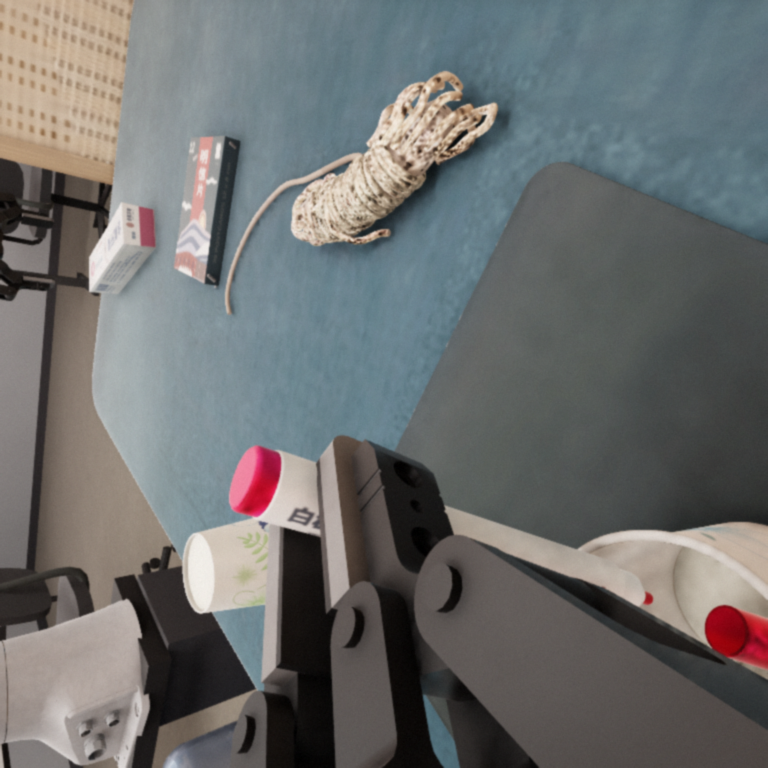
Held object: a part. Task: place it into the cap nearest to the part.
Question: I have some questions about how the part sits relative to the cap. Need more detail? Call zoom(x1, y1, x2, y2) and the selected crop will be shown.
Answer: zoom(488, 488, 768, 768)
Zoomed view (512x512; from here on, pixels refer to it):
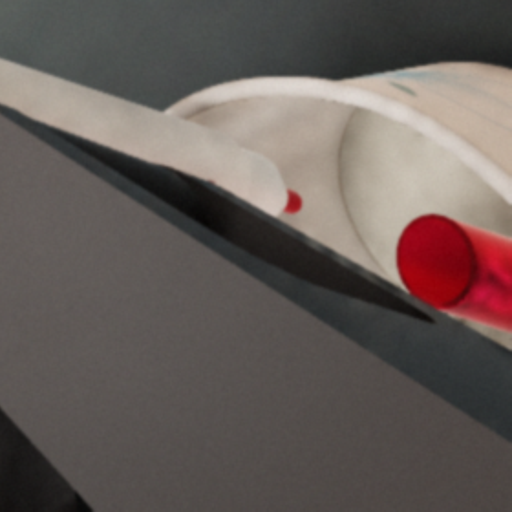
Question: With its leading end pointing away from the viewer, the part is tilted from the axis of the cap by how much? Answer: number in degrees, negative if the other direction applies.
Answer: +15
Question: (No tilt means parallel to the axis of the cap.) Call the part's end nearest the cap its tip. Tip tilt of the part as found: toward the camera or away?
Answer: As found, the tip is tilted 15° away from the camera.
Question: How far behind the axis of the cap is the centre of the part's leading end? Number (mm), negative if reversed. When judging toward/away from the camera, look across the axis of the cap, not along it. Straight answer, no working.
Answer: +1.7
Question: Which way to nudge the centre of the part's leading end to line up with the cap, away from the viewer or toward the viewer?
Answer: toward
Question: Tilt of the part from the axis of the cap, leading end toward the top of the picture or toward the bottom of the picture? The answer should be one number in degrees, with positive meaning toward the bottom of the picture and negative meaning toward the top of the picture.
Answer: -1
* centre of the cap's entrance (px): [433, 260]
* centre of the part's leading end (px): [294, 202]
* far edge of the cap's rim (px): [400, 249]
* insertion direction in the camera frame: [0.91, 0.35, 0.22]
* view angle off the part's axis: 31°
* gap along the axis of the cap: 29.4 mm
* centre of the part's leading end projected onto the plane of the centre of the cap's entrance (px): [426, 246]
